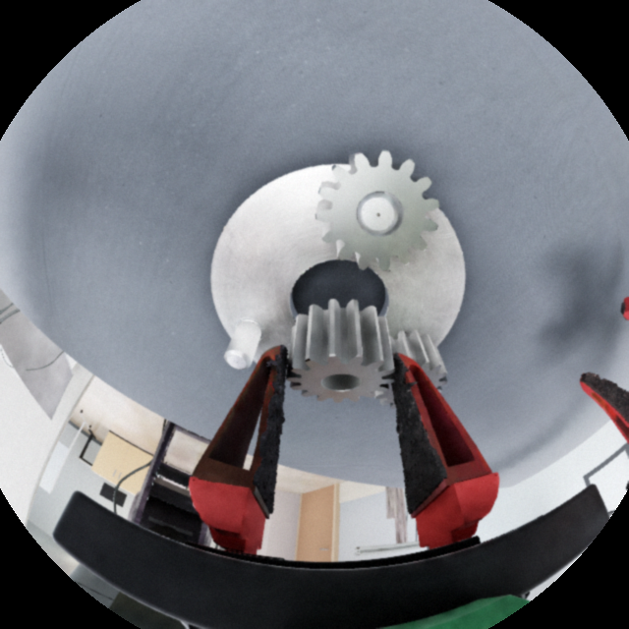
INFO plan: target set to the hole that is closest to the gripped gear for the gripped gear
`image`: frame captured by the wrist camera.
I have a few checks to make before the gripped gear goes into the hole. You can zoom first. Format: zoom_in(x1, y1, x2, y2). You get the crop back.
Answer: zoom_in(240, 230, 450, 440)
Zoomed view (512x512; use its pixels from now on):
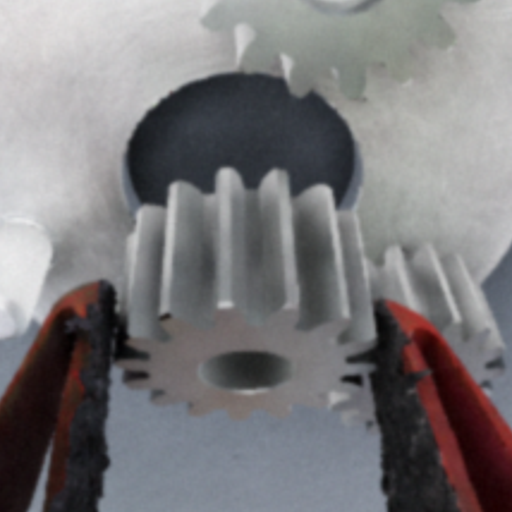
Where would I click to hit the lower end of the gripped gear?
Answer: [244, 248]
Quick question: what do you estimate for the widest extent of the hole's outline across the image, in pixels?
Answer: 239
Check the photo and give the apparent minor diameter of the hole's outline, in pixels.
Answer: 200
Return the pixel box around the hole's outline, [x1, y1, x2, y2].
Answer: [122, 74, 361, 275]
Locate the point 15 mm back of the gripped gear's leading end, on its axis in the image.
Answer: [246, 319]
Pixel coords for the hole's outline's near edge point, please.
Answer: [236, 72]
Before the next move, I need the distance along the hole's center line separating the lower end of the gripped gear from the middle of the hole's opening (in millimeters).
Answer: 20.6
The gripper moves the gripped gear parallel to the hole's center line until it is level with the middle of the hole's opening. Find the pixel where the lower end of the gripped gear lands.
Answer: [242, 185]
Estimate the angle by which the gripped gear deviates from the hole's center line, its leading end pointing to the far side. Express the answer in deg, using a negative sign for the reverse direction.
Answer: -13
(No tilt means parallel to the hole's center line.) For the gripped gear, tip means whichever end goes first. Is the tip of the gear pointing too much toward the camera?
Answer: Yes
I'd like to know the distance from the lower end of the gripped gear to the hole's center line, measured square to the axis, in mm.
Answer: 0.0
